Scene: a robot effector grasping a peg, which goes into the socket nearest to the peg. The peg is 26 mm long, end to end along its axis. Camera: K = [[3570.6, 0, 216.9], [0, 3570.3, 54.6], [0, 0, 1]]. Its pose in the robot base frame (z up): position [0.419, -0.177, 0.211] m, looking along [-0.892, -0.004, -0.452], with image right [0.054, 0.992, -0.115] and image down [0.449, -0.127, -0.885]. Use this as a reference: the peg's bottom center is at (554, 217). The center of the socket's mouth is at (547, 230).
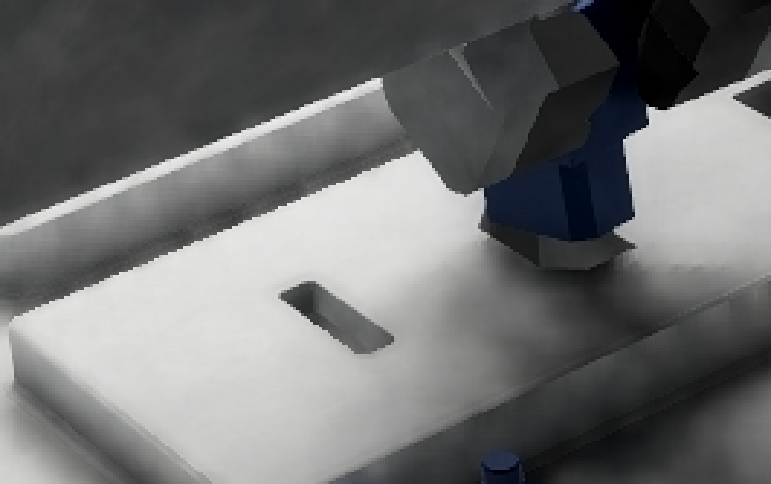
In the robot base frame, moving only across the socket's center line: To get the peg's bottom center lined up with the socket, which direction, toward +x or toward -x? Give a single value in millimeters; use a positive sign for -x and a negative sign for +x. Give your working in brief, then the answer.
Move to the right ≈ -0.9 mm, along [0.09, 1.00, 0.00]
Move further from the camera ≈ 2.0 mm, along [-1.00, 0.09, 0.00]
x: -0.9 × 0.09 + 2.0 × -1.0 = -2.1 mm
So: 2.1
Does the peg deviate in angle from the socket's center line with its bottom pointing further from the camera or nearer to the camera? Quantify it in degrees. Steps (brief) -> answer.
If it were straight, the peg would be seen about 60° from end-on
It's seen about 67° from end-on
Its top leans 67 - 60 = 7° further from the camera, so its bottom points nearer to the camera
So: 7 degrees nearer
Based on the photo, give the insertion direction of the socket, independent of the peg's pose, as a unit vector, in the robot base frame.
[0.00, 0.00, -1.00]
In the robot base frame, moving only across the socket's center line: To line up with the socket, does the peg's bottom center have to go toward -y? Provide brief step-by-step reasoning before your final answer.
Move to the right ≈ -0.9 mm, along [0.09, 1.00, 0.00]
Move further from the camera ≈ 2.0 mm, along [-1.00, 0.09, 0.00]
y: -0.9 × 1.0 + 2.0 × 0.09 = -0.7 mm
So: yes
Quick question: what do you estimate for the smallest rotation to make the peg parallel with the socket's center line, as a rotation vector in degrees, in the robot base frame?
[-4, 7, 0]
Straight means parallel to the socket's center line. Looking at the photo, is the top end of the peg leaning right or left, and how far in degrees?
Left, 4°
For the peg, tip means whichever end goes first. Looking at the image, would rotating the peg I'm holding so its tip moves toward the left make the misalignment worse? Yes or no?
No
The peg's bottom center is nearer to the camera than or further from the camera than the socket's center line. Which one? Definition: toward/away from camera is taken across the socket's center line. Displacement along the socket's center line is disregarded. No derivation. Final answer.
nearer
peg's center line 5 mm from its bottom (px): (547, 175)
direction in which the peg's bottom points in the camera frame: [0.18, 0.92, 0.34]
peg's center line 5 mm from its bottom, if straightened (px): (551, 177)
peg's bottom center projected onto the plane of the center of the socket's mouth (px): (556, 238)
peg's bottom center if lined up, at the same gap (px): (545, 208)
